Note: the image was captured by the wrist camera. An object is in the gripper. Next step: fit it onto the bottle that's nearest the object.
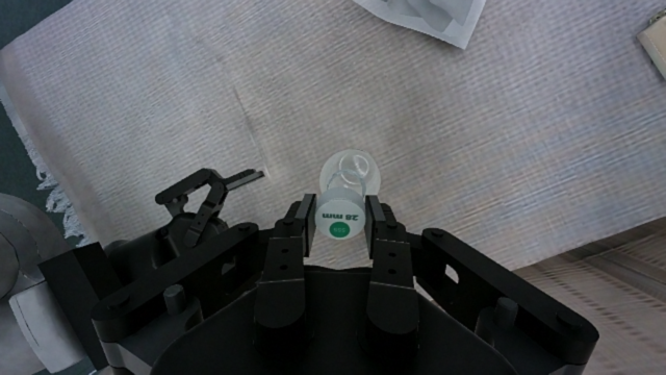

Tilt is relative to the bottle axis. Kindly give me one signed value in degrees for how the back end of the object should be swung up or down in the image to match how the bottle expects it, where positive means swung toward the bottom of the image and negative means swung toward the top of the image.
-23°

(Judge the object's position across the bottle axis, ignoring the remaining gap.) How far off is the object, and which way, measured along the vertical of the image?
5 mm toward the bottom

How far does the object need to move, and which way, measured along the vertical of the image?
5 mm toward the top

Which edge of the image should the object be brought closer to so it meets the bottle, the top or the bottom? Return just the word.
top
